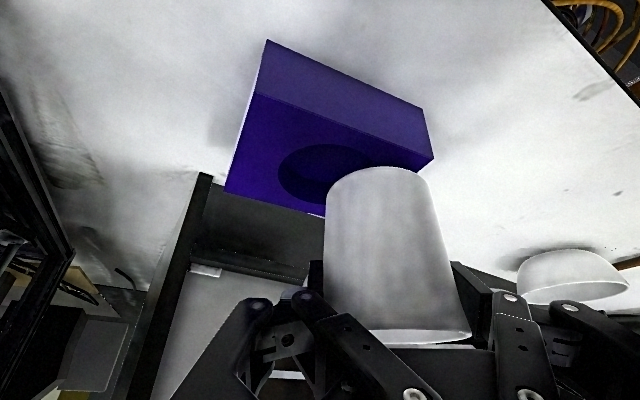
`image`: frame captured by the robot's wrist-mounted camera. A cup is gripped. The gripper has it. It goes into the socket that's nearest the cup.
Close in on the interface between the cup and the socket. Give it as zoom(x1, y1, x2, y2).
zoom(190, 50, 540, 400)
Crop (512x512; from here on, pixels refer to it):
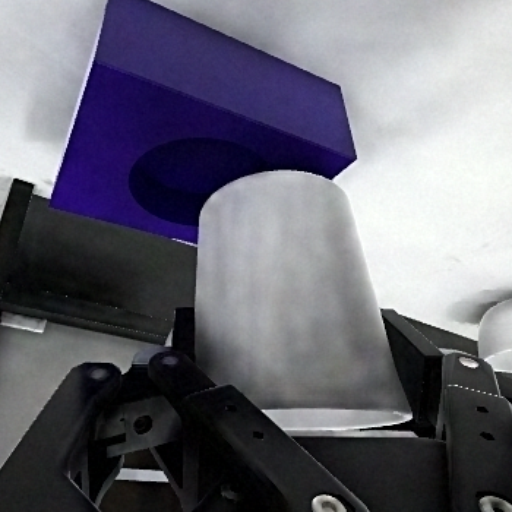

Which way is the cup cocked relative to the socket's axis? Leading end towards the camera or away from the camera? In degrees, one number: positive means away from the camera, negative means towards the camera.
-1

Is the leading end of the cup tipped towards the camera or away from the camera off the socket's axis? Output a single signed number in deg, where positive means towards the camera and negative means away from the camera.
1

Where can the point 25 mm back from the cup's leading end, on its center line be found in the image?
[278, 263]

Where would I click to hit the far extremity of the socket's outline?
[206, 226]

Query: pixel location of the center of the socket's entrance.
[201, 188]

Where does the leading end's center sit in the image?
[272, 210]

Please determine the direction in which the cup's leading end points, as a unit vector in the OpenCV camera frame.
[0.01, -0.86, 0.52]

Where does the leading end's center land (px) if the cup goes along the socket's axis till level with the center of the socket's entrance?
[270, 186]

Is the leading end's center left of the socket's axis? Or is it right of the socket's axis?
right

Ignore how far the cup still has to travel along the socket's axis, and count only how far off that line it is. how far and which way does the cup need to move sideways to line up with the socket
31.1 mm left

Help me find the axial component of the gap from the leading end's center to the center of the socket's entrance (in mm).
12.8

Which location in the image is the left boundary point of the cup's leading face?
[203, 213]

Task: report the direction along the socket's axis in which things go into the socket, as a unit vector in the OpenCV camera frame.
[0.03, -0.84, 0.54]
